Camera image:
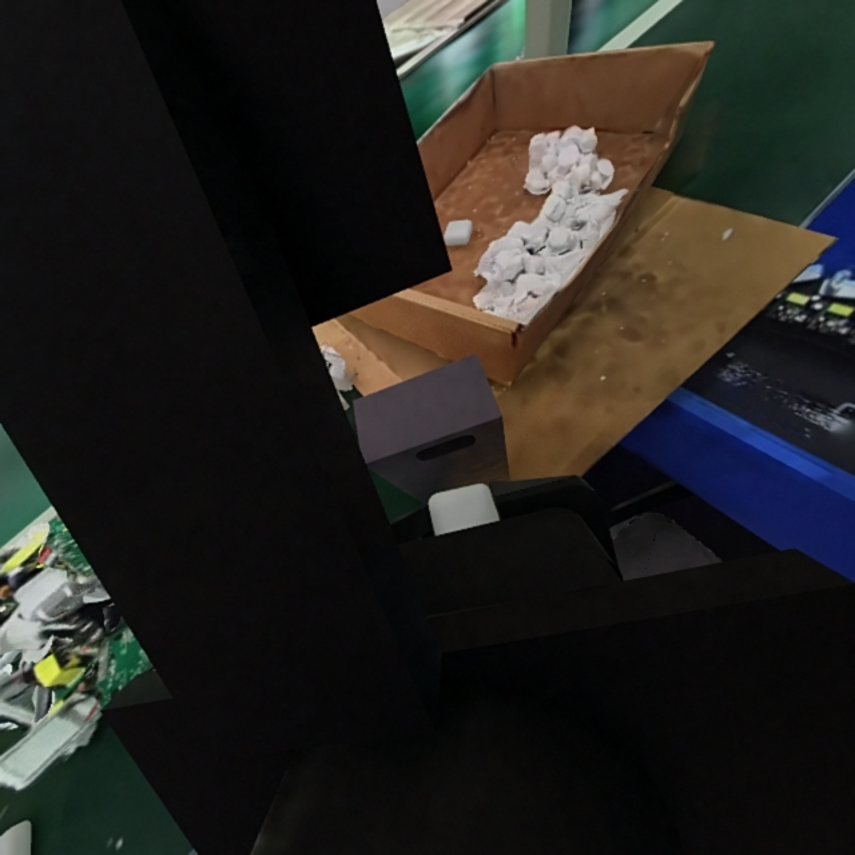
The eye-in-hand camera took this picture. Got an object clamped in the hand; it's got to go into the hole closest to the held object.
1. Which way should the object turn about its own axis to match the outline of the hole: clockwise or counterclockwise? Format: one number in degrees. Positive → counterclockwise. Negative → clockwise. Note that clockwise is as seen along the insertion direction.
20

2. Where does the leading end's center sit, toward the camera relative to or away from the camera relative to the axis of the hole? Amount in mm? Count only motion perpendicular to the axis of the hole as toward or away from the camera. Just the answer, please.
1.8 mm away

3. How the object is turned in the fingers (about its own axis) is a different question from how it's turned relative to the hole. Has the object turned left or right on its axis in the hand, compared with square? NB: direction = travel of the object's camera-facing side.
Right

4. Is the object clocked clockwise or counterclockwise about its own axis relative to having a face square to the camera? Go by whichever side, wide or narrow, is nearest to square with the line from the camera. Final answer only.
Clockwise
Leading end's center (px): (456, 489)
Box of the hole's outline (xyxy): [415, 435, 475, 460]
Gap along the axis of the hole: 21.4 mm
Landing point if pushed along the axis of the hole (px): (445, 450)
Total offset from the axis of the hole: 1.9 mm
